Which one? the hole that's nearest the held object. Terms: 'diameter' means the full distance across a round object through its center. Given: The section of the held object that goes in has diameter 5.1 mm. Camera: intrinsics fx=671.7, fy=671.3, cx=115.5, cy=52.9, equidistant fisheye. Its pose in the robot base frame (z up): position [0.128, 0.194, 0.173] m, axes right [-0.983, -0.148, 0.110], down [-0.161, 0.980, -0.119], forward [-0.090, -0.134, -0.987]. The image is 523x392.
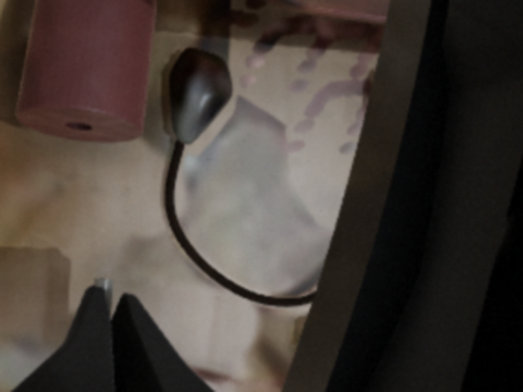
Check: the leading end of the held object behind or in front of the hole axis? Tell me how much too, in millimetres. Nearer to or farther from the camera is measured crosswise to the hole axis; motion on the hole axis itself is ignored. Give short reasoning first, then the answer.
Leading end at (103, 278), hole at (78, 126)
Gap along the axis ≈ 31.9 mm
Pushed straight in, it lands at (121, 139)
Its miss has a component of 7.8 px away from the viewer
Scale that way ≈ 1.08 px/mm
Offset = 7.8 / 1.08 = 7.2 mm
Final answer: behind, 7.2 mm
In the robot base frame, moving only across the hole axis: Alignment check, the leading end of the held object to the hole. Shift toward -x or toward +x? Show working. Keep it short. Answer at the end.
Move to the right ≈ -9.7 mm, along [-1.00, -0.02, 0.09]
Move away from the viewer ≈ -7.2 mm, along [-0.09, 0.23, -0.97]
x: -9.7 × -1.0 + -7.2 × -0.09 = 10.3 mm
Final answer: +x
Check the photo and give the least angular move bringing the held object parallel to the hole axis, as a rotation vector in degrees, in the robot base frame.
[3, 1, -2]
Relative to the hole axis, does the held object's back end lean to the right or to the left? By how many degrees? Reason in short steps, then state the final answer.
Leading end at (103, 278)
10 mm back along its center line: (99, 323)
If it were straight, that would be at (98, 323)
The difference has a component of 1.6 px to the right
At about 4.61 px/mm, that's 1.6 / 4.61 = 0.3 mm
Its back end leans asin(0.3 / 10) = 2° that way, so its leading end points to the left
Final answer: right, 2 degrees
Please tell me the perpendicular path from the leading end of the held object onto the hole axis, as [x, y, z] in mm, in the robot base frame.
[10.3, -1.4, 6.1]
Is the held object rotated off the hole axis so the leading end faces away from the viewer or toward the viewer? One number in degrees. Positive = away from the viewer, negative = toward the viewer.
-3
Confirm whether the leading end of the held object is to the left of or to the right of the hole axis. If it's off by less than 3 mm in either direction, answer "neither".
right
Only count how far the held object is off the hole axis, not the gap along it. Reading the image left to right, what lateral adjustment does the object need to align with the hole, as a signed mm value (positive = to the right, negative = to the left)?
-9.7 mm
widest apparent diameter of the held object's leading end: 19 px
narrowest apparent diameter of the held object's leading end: 0 px
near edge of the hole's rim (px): (78, 122)
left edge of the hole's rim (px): (65, 124)
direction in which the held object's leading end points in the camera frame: [0.09, -0.95, 0.31]
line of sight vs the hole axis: 76 degrees
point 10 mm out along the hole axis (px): (72, 171)
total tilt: 3 degrees
